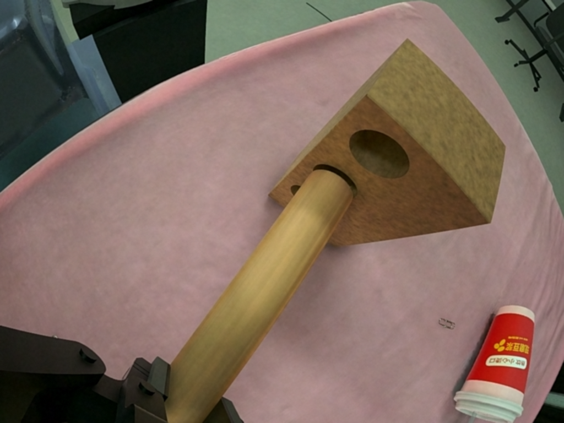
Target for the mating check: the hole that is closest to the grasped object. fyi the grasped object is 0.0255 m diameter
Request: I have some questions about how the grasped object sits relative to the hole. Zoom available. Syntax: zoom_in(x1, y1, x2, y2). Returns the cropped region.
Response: zoom_in(200, 100, 440, 340)
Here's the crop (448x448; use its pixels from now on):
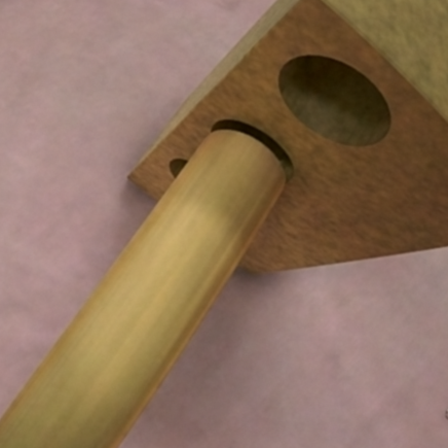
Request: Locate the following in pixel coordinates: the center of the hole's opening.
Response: [251, 153]
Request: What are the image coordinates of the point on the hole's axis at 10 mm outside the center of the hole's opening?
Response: [233, 180]
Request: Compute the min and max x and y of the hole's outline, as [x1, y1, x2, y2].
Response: [211, 119, 294, 184]
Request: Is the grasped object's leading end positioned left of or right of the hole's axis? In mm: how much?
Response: Left, 0.1 mm
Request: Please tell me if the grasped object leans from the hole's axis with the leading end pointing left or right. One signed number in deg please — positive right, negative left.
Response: 0
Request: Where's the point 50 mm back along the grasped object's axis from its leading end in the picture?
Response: [145, 310]
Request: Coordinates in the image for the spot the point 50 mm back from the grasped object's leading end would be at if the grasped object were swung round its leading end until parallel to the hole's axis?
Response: [143, 313]
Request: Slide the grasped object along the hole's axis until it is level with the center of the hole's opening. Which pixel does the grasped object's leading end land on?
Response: [251, 153]
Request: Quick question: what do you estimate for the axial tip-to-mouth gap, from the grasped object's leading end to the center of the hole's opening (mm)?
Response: 3.2 mm
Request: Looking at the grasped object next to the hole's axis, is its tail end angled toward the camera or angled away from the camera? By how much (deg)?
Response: Toward, 5 deg
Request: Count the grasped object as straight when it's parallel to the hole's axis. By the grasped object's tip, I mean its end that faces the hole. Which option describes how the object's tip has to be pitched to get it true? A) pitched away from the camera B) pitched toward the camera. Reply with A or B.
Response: B
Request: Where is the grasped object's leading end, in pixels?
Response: [245, 161]
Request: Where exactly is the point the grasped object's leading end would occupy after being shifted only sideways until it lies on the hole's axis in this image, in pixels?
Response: [245, 161]
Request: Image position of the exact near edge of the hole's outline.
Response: [265, 132]
